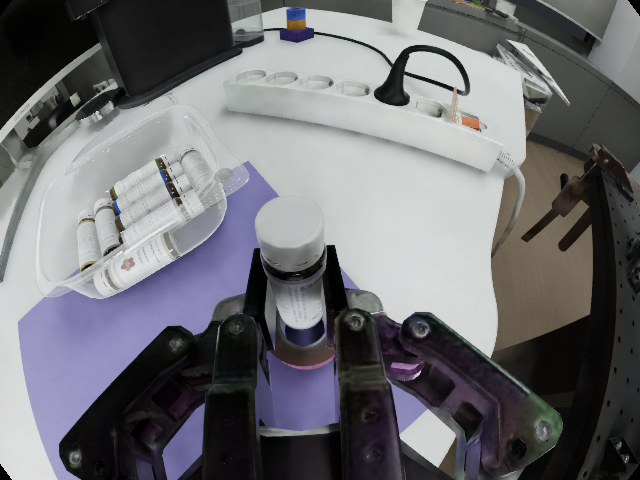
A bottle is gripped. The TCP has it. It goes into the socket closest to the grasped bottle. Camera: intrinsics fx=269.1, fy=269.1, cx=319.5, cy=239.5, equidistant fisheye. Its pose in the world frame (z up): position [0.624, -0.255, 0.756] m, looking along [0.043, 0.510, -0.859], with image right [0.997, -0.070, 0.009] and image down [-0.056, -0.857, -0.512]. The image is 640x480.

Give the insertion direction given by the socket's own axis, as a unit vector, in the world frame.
[0.00, 0.00, -1.00]
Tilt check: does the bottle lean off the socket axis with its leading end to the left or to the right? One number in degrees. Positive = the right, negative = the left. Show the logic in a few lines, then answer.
Leading end at (301, 310)
50 mm back along its center line: (295, 264)
If it were straight, that would be at (294, 274)
The difference has a component of 0.1 px to the left
At about 2.65 px/mm, that's 0.1 / 2.65 = 0.0 mm
Its rear end leans asin(0.0 / 50) = 0° that way
Answer: 0
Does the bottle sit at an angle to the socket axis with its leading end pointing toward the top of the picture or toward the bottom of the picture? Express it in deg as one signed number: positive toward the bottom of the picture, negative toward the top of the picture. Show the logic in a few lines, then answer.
Leading end at (301, 310)
50 mm back along its center line: (295, 264)
If it were straight, that would be at (294, 274)
The difference has a component of 10.2 px toward the top of the picture
At about 2.42 px/mm, that's 10.2 / 2.42 = 4.2 mm
Its rear end leans asin(4.2 / 50) = 5° that way, so its leading end points toward the bottom of the picture
Answer: +5
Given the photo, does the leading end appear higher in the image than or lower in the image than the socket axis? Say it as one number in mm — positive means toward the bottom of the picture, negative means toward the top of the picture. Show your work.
Leading end at (301, 310), socket at (303, 322)
Gap along the axis ≈ 9.0 mm
Pushed straight in, it lands at (302, 315)
Its miss has a component of 7.2 px toward the top of the picture
Scale that way ≈ 1.68 px/mm
Offset = 7.2 / 1.68 = 4.3 mm
Answer: -4.3
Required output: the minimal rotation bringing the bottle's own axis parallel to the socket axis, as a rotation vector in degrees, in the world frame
[5, 0, 0]
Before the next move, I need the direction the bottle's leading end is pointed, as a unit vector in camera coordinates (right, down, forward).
[-0.01, 0.58, 0.81]
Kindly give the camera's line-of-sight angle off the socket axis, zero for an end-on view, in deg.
14°
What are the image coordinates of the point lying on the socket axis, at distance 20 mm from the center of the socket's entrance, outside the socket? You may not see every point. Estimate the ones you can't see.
(301, 313)
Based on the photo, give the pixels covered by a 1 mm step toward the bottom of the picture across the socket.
1.7
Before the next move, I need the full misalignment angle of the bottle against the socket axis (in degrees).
5°
